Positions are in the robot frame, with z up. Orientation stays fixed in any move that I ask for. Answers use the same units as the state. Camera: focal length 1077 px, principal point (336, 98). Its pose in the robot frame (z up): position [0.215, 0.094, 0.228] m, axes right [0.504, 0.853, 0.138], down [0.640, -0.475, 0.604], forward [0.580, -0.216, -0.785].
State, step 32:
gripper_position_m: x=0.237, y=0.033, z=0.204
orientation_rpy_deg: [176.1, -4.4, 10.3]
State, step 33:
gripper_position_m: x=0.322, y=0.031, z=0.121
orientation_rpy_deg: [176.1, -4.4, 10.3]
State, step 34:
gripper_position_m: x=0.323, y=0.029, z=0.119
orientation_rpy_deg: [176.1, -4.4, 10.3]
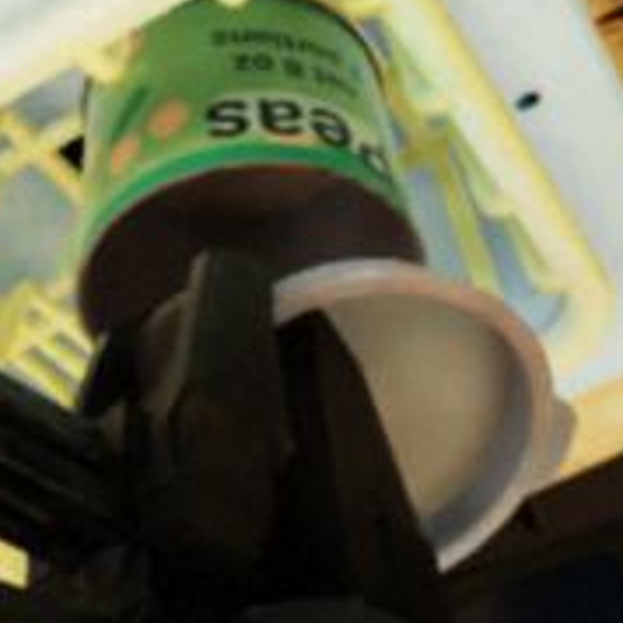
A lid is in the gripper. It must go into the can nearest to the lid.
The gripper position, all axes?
x=0.323, y=0.029, z=0.119

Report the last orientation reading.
[176.1, -4.4, 10.3]

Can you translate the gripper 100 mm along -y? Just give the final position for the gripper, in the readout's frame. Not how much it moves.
x=0.323, y=-0.071, z=0.119

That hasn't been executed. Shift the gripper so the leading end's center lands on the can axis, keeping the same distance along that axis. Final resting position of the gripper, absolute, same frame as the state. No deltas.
x=0.316, y=0.019, z=0.119
